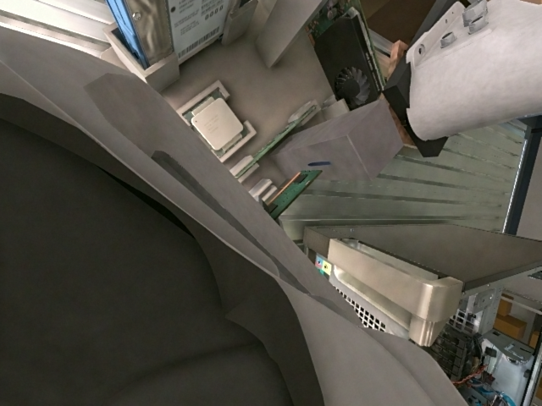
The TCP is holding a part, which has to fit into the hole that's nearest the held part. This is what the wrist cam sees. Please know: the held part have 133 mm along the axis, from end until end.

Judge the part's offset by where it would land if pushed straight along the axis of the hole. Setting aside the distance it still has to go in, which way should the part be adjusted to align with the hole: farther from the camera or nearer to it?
Farther
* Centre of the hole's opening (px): (317, 163)
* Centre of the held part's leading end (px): (311, 170)
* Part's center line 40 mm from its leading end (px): (279, 203)
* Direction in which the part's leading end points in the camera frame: [0.69, -0.70, 0.18]
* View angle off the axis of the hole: 60 deg
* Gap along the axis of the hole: 14 mm
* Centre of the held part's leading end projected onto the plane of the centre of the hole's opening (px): (321, 160)
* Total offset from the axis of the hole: 8 mm
